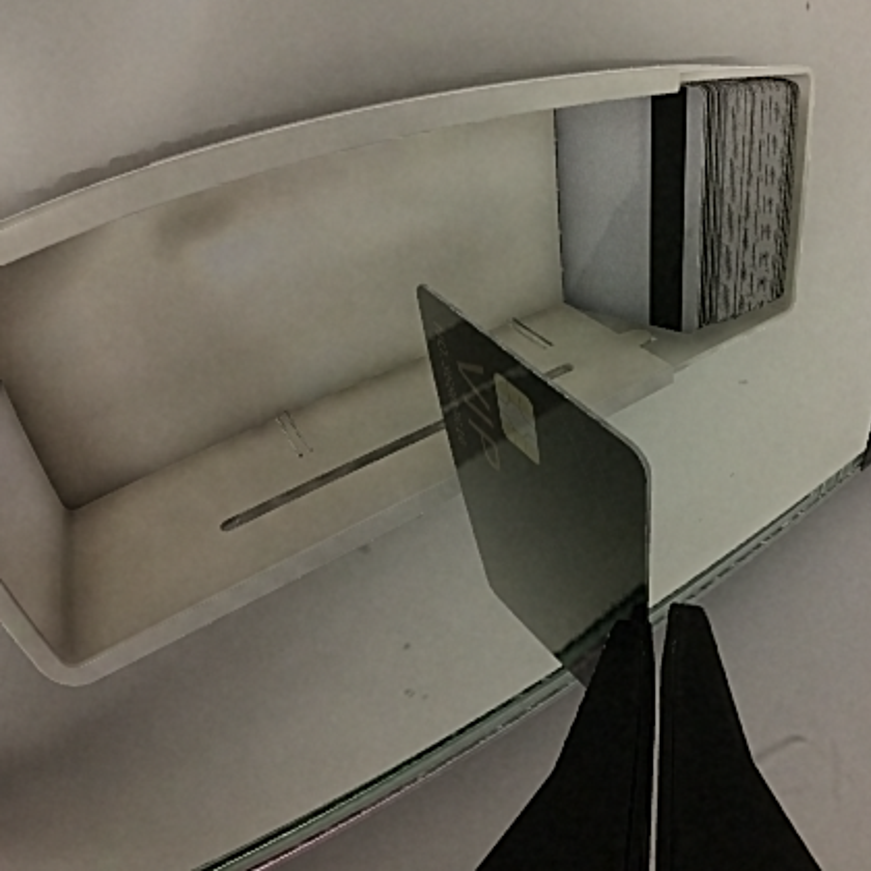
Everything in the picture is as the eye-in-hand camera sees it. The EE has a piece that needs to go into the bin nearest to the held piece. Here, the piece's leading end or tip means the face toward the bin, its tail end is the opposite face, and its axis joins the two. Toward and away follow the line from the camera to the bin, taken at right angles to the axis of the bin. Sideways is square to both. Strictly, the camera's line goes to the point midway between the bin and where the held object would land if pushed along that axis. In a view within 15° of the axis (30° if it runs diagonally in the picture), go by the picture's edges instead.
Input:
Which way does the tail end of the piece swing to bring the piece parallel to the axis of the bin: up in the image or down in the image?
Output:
Up
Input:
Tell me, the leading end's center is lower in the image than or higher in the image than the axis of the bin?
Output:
Lower
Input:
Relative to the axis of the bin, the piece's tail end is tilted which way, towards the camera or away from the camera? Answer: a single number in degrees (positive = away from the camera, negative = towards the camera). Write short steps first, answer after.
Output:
If it were straight, the piece would be seen about 43° from end-on
It's seen about 48° from end-on
Its tail end leans 48 - 43 = 5° away from the camera, so its leading end points towards the camera
Answer: 5
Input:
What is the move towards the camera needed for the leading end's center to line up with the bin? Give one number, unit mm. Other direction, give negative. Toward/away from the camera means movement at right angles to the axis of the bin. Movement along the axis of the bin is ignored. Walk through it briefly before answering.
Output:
Leading end at (457, 467), bin at (490, 299)
Gap along the axis ≈ 32.7 mm
Pushed straight in, it lands at (389, 400)
Its miss has a component of 21.8 px towards the camera
Scale that way ≈ 3.4 px/mm
Offset = 21.8 / 3.4 = 6.4 mm
Answer: -6.4
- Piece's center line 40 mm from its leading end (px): (587, 596)
